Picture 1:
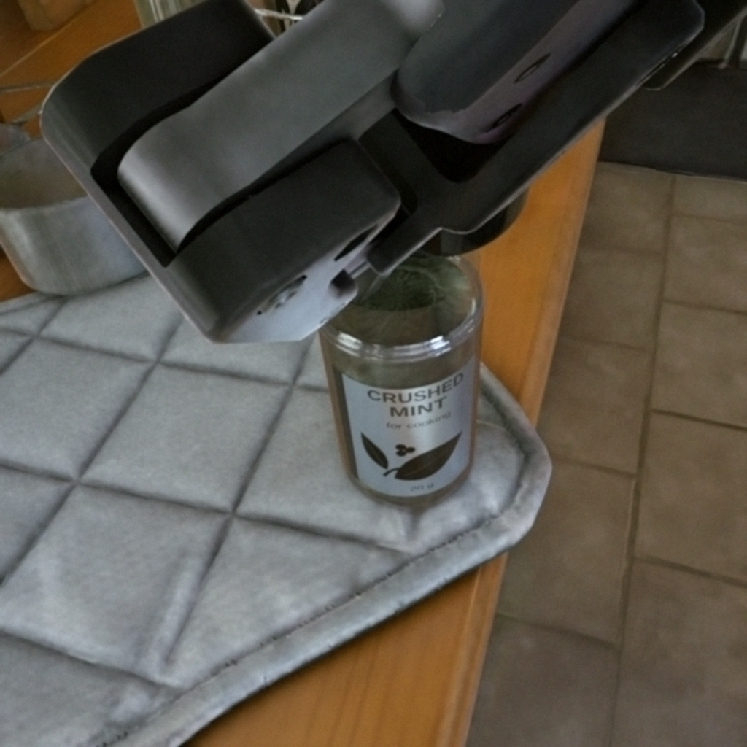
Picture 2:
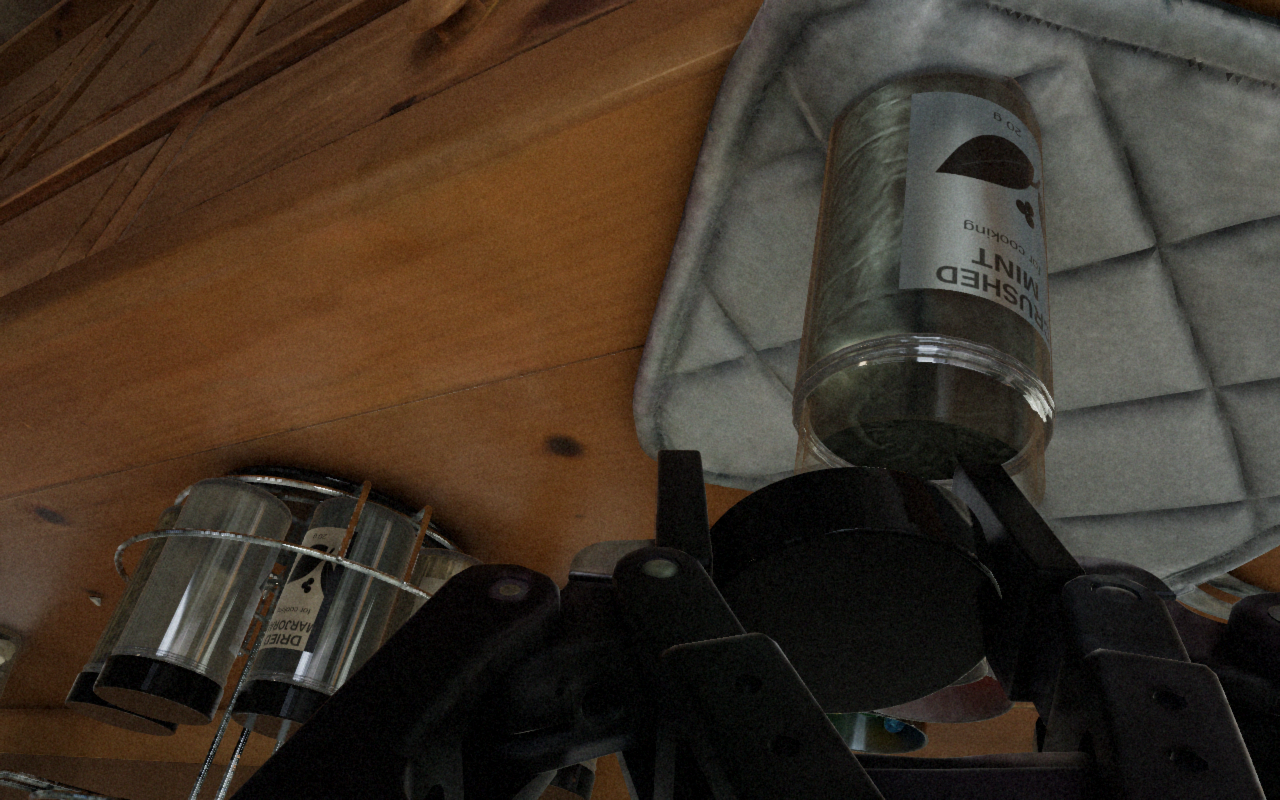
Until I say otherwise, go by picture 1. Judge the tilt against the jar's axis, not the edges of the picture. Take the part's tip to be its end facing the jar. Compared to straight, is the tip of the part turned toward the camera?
No
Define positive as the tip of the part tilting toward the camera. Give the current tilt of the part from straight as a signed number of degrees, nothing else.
-18
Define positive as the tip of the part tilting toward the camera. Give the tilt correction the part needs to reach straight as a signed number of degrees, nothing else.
18
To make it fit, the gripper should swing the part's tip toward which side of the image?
Right
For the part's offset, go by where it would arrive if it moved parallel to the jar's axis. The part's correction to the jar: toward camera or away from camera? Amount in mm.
Toward camera, 7 mm.
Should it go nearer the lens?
Yes
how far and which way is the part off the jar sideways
9 mm right
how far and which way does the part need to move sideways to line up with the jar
9 mm left
